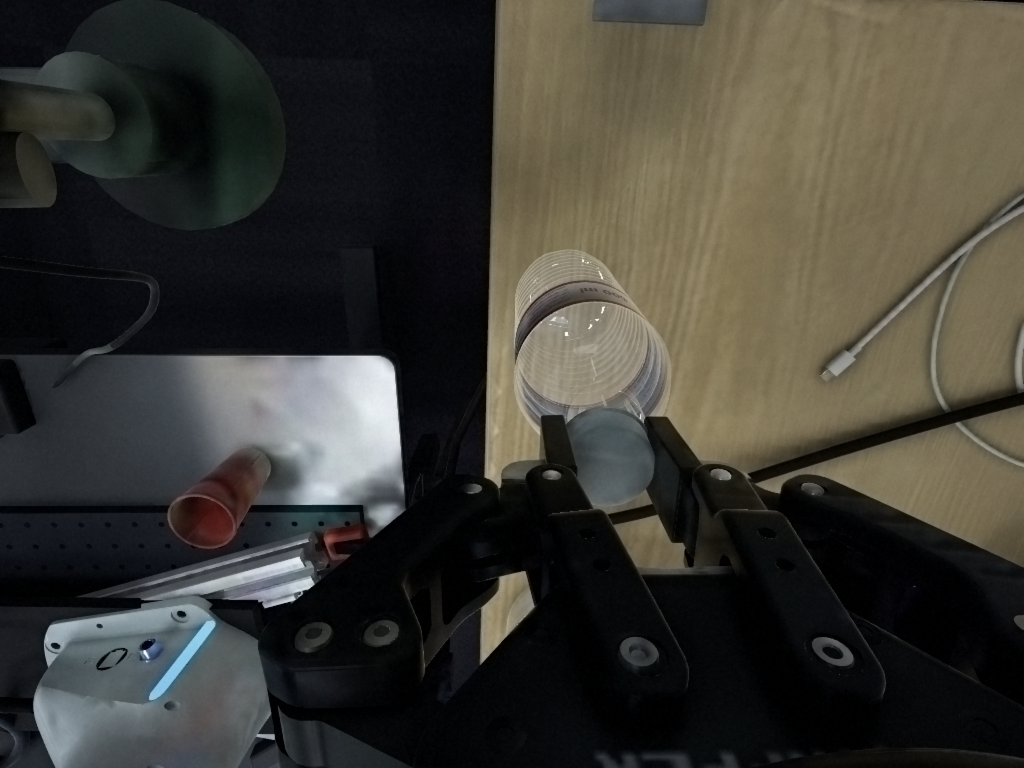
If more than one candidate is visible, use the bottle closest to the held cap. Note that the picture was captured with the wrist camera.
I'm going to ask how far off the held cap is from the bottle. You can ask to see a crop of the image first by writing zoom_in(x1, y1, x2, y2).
zoom_in(500, 340, 680, 520)
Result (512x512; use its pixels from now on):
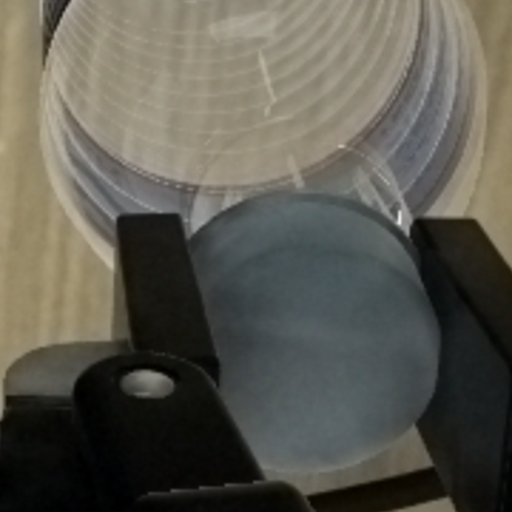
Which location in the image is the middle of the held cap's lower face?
[293, 308]
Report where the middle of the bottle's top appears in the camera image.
[313, 270]
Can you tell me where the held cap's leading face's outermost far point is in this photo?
[327, 416]
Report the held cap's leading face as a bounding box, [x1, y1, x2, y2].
[160, 187, 428, 421]
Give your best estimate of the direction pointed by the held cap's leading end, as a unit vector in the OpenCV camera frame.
[0.00, -0.39, 0.92]
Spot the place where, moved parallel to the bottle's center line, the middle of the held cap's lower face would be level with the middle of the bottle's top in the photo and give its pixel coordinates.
[280, 263]
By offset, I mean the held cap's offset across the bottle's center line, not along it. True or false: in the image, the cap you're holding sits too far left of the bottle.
True
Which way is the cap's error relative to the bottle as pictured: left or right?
Left
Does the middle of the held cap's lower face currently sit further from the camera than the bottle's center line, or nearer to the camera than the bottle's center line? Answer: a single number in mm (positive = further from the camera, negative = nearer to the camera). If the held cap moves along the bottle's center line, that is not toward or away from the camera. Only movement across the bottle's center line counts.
-2.2
